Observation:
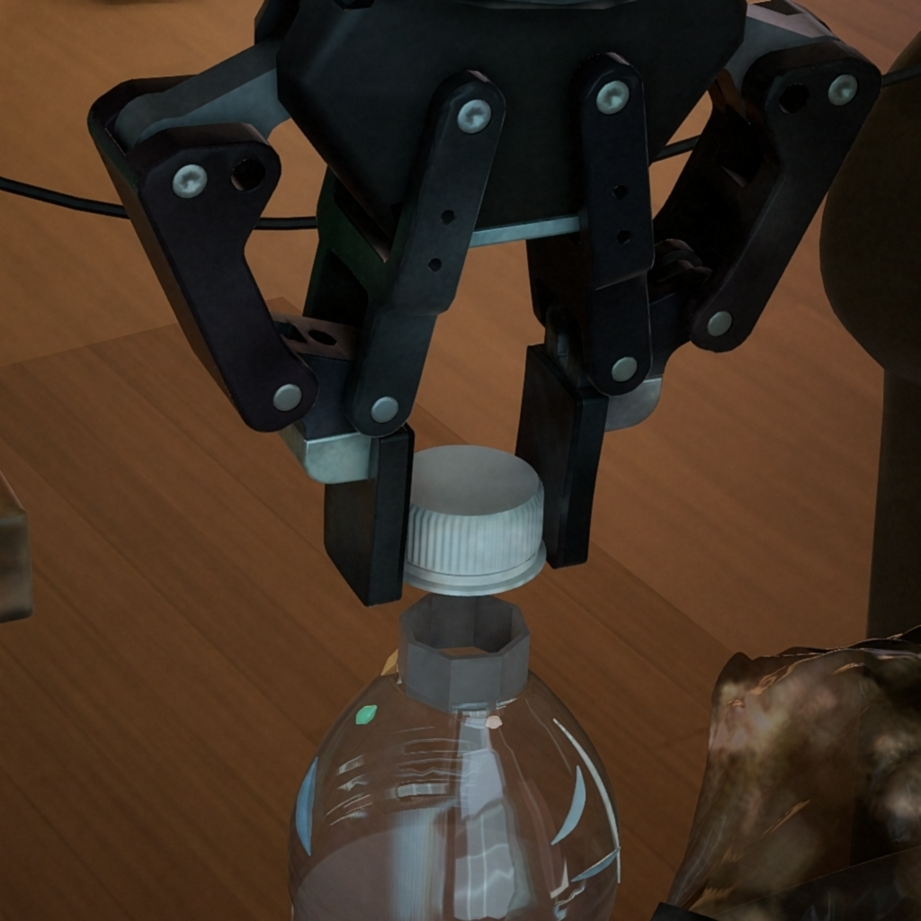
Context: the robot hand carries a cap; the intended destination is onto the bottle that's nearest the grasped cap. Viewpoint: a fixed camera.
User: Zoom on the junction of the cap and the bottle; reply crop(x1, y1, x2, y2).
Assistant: crop(270, 440, 580, 750)
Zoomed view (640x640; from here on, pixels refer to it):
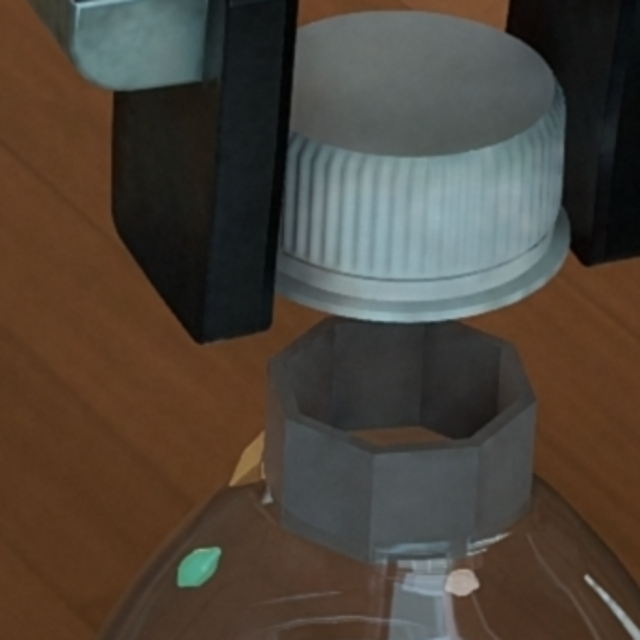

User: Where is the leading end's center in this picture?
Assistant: (397, 235)

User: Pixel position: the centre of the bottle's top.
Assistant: (401, 380)

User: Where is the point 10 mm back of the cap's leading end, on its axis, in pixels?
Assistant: (401, 137)

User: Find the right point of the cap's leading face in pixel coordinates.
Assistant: (569, 243)

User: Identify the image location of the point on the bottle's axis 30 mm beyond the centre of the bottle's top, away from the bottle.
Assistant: (416, 91)

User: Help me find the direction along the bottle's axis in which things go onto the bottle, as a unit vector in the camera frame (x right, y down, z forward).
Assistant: [-0.04, 0.87, 0.50]

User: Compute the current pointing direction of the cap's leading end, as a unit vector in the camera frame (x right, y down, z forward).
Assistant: [-0.03, 0.88, 0.48]

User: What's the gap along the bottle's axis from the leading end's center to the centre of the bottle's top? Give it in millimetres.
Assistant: 13.3 mm

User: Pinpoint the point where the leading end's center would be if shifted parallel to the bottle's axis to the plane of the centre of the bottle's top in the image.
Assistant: (391, 361)

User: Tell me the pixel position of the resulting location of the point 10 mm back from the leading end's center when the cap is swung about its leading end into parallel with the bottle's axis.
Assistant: (402, 139)

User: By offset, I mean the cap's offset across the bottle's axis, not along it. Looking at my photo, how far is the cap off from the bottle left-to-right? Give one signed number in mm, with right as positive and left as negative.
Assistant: -1.0 mm

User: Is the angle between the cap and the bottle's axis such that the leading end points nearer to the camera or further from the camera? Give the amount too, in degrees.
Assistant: 1 degree nearer

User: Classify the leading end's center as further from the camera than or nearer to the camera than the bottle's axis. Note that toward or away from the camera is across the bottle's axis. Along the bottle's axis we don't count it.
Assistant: further

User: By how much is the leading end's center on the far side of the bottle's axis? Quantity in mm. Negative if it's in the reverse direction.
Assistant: 3.1

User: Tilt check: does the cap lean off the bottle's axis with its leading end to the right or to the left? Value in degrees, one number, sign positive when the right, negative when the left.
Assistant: 1
